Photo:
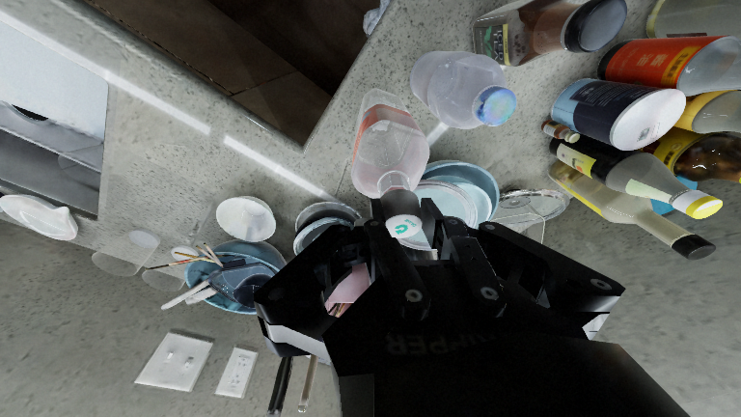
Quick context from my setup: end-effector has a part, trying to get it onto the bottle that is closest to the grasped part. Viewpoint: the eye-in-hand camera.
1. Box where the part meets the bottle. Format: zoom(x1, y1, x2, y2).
zoom(340, 130, 440, 230)
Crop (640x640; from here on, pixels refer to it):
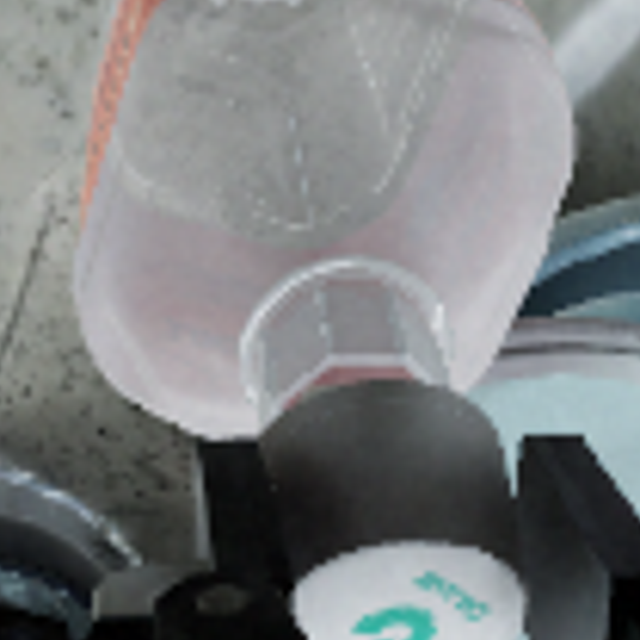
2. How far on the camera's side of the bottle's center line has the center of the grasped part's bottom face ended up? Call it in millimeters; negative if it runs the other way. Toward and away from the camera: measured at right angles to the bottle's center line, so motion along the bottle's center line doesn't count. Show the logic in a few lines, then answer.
Leading end at (371, 472), bottle at (359, 438)
Gap along the axis ≈ 20.1 mm
Pushed straight on, it lands at (353, 388)
Its miss has a component of 50.3 px toward the camera
Scale that way ≈ 6.15 px/mm
Offset = 50.3 / 6.15 = 8.2 mm
Final answer: 8.2
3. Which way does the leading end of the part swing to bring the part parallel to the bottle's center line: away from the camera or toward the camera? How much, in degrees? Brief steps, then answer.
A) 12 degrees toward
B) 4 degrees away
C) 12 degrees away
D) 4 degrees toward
If it were straight, the part would be seen about 36° from end-on
It's seen about 48° from end-on
Its rear end leans 48 - 36 = 12° away from the camera, so its leading end points toward the camera
Final answer: C
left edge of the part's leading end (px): (241, 496)
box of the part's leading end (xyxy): [240, 376, 502, 556]
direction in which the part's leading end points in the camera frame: [-0.04, -0.75, 0.66]
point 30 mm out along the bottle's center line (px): (387, 574)
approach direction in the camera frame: [-0.02, -0.59, 0.81]
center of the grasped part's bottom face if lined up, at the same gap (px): (377, 525)
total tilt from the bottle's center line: 13 degrees
